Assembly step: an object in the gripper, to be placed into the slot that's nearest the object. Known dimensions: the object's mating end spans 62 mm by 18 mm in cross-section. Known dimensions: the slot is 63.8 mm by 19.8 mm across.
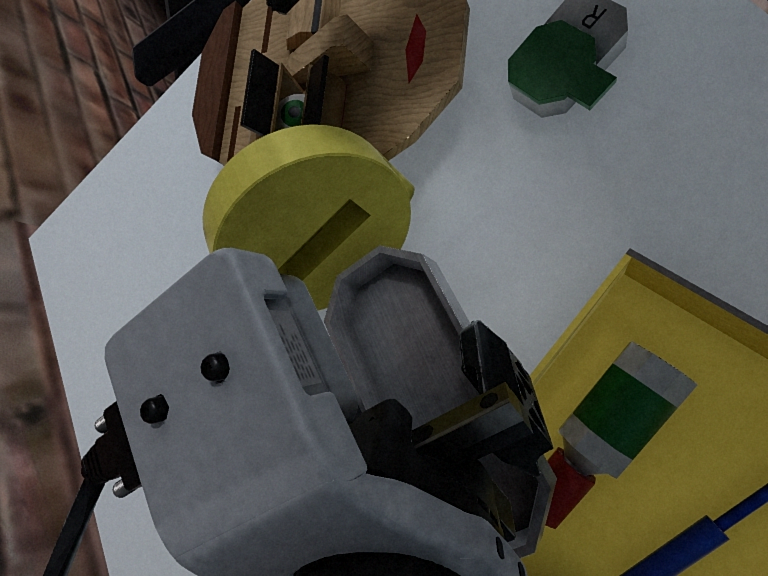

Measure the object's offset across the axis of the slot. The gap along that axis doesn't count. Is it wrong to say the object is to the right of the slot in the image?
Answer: No

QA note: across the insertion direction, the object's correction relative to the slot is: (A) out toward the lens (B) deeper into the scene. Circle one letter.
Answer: B

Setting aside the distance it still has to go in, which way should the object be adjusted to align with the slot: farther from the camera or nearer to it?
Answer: Farther

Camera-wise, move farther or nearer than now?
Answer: Farther

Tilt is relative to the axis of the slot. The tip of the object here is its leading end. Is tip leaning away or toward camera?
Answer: toward

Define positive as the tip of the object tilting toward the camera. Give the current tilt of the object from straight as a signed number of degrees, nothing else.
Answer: 13

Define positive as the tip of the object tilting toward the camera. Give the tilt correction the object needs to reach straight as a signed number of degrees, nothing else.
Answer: -13
